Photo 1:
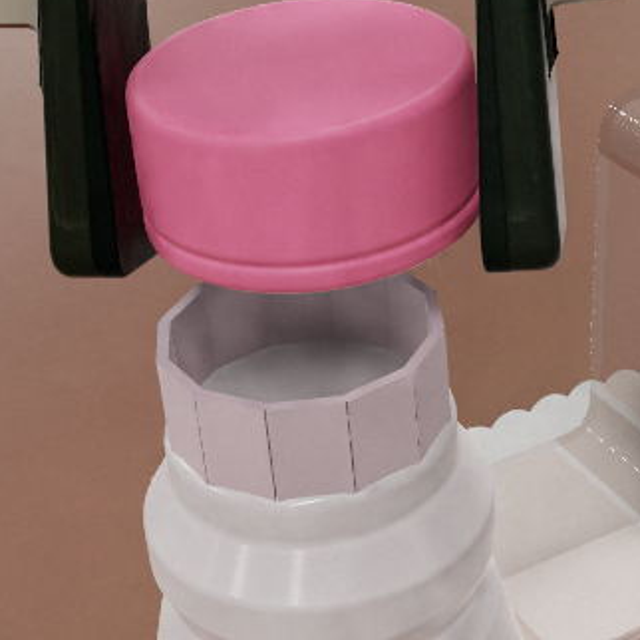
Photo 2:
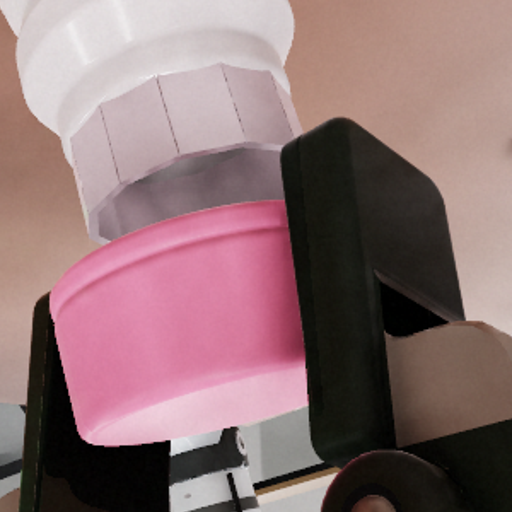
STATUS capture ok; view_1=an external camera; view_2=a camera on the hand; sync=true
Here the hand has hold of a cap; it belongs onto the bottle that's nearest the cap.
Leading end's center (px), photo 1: (316, 208)
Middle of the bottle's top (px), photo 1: (299, 325)
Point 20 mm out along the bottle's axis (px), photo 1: (281, 171)
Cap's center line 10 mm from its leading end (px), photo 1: (306, 131)
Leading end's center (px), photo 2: (195, 264)
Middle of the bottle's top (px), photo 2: (200, 203)
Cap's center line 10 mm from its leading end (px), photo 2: (215, 337)
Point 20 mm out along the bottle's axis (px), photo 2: (239, 334)
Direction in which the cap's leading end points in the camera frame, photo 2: [-0.22, -0.90, 0.38]
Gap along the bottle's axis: 11.2 mm
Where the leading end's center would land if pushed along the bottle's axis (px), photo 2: (173, 189)
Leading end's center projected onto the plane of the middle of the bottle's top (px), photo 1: (324, 291)

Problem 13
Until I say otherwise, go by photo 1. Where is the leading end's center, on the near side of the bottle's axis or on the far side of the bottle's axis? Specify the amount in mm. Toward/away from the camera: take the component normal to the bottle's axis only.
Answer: Far side, 7.0 mm

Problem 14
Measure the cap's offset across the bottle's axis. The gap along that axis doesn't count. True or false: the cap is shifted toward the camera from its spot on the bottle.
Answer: False

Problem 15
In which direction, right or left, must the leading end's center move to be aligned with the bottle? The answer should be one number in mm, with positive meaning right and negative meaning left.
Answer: -3.4

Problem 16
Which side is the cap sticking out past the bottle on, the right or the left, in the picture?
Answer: right
